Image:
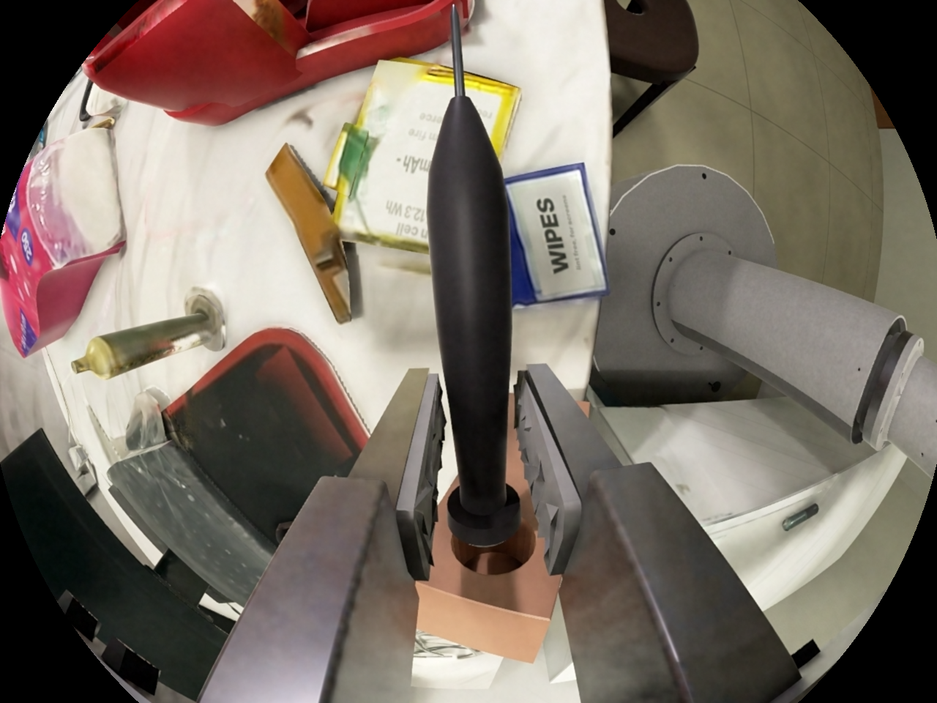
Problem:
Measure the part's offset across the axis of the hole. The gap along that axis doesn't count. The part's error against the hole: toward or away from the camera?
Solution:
Toward
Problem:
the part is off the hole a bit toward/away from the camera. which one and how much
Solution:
toward, 1 mm
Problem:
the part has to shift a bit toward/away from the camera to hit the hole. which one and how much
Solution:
away, 1 mm
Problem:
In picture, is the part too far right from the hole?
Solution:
No
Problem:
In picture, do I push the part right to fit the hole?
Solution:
Yes
